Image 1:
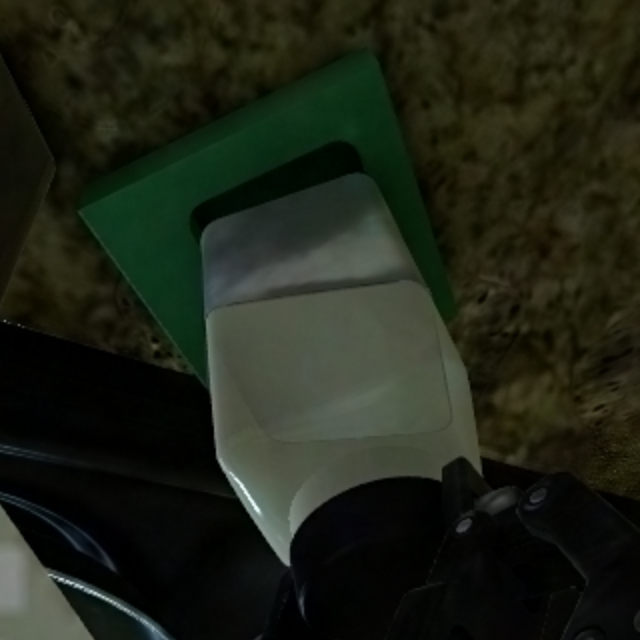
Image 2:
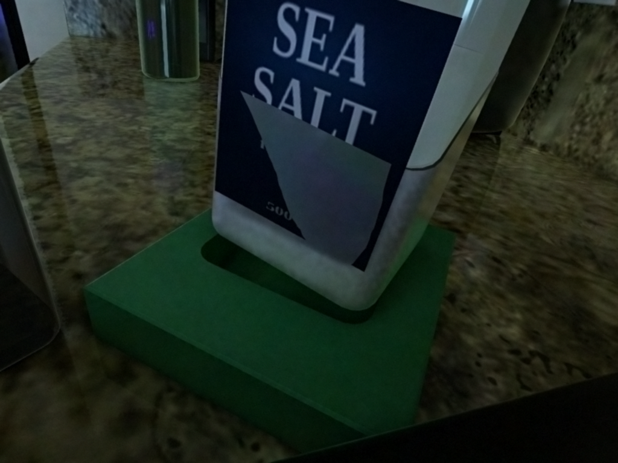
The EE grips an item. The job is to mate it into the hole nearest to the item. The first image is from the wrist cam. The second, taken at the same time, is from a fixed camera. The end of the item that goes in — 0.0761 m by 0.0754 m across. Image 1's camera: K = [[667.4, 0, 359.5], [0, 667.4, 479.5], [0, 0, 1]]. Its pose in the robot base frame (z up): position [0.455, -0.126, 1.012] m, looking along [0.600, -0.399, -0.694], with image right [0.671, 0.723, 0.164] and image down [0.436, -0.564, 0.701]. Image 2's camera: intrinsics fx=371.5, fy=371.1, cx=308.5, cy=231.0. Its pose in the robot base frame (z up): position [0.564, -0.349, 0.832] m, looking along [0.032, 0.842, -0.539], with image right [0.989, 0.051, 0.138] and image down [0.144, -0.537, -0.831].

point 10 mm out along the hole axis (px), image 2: (314,224)
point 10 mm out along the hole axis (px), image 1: (304,266)
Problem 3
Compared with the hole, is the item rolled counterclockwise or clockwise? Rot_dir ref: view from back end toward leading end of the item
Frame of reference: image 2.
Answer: clockwise
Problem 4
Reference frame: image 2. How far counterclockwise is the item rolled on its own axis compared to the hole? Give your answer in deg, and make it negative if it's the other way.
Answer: -7
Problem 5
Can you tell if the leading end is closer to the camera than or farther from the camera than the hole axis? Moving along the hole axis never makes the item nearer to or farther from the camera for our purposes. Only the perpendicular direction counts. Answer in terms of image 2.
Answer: closer
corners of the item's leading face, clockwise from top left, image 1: (194,225), (369,165), (402,312), (257,360)
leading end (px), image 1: (307,272)
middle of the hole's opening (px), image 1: (302,255)
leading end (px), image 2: (322,233)
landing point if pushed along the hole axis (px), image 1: (305,264)
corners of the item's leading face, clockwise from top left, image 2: (204,229), (299,180), (421,237), (360,321)
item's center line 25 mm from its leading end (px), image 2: (336,184)
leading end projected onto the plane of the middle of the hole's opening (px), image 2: (320,246)
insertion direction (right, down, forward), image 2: [-0.14, 0.83, 0.54]
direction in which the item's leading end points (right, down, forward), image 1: [-0.20, -0.73, 0.65]
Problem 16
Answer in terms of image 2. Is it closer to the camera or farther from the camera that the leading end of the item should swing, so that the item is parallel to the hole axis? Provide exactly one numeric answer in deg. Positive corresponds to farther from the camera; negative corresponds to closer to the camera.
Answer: 0
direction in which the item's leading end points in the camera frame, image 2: [-0.20, 0.82, 0.54]
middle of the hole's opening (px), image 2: (311,243)
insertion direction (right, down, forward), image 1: [-0.16, -0.70, 0.69]
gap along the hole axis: 7.2 mm
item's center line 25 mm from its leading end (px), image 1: (316,304)
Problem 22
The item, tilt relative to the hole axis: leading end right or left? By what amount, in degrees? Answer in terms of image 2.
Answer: 4 degrees left
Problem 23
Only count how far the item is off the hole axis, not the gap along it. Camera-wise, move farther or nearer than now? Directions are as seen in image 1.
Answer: Nearer
